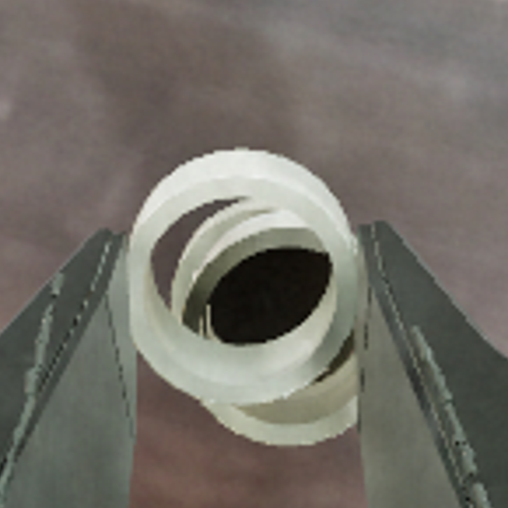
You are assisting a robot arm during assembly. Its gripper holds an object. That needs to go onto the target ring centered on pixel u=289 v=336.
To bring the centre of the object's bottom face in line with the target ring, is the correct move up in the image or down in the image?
down

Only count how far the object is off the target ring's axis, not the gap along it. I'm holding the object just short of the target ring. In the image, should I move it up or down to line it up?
down

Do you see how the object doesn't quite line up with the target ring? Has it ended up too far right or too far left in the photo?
It's ended up too far left.

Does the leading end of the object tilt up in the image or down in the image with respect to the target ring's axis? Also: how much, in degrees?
10 degrees up

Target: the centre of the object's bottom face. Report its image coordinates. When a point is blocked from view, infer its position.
(241, 258)

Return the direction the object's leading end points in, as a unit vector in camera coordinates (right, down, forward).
[-0.01, -0.16, 0.99]

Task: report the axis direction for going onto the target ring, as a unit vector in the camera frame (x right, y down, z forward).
[-0.03, 0.01, 1.00]

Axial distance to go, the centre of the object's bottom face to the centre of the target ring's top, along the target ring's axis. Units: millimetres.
Unclear when looking along the axis: about 0 to 7 mm. A look from the side would settle it.

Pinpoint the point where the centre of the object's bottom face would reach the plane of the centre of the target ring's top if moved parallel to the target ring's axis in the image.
(242, 255)

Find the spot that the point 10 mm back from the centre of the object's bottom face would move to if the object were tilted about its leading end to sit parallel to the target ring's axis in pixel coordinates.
(241, 271)

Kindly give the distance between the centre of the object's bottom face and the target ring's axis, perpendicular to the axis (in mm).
8.9
